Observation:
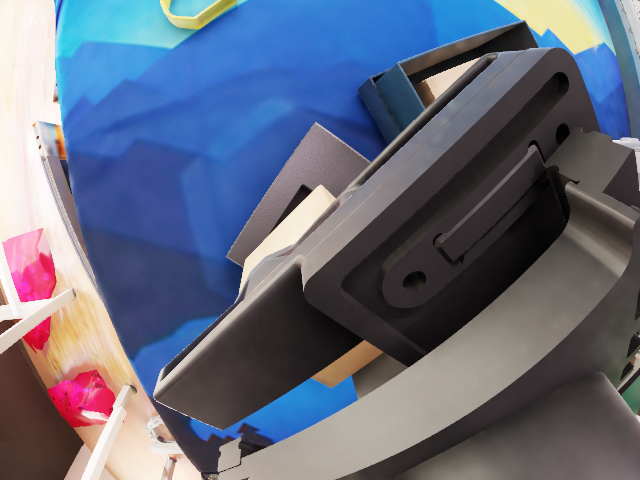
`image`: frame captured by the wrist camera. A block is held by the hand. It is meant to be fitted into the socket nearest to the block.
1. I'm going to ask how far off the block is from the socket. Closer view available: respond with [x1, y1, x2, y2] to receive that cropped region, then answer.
[210, 100, 450, 340]
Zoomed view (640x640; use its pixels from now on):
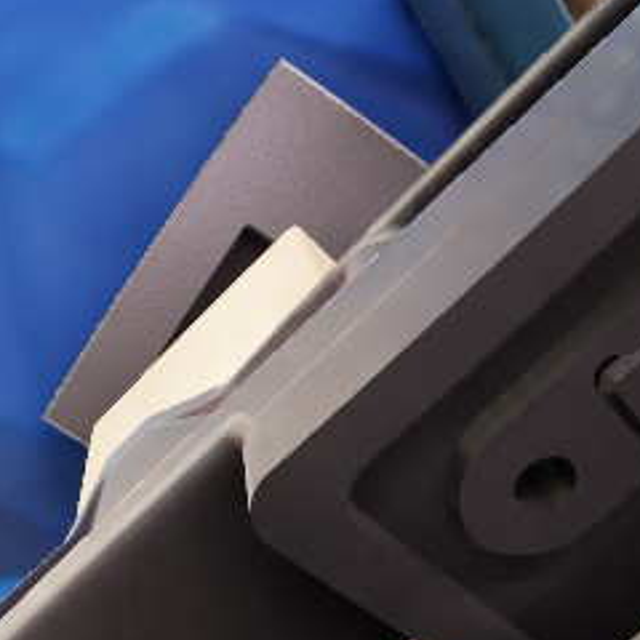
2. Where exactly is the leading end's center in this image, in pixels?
(289, 415)
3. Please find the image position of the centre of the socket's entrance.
(275, 382)
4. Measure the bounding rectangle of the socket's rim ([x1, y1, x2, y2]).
[117, 222, 428, 529]
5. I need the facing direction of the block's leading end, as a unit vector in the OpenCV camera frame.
[-0.12, -0.43, 0.89]
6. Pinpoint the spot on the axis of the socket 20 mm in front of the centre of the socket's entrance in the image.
(286, 400)
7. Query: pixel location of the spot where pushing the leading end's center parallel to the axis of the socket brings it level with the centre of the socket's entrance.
(263, 371)
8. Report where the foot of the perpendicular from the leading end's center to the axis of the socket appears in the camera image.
(304, 429)
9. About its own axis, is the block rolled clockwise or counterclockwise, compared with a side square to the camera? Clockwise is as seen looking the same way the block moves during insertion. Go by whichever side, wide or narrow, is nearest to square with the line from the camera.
counterclockwise
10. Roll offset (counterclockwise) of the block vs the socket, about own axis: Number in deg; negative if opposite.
-9
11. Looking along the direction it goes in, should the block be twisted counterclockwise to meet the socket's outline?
Yes.
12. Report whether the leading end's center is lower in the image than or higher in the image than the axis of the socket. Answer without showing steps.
higher
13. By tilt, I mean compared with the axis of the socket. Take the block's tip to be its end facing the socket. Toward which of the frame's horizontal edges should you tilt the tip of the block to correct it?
Toward the bottom edge
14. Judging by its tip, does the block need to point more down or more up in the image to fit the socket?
down
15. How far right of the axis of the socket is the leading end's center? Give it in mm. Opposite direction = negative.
-3.3
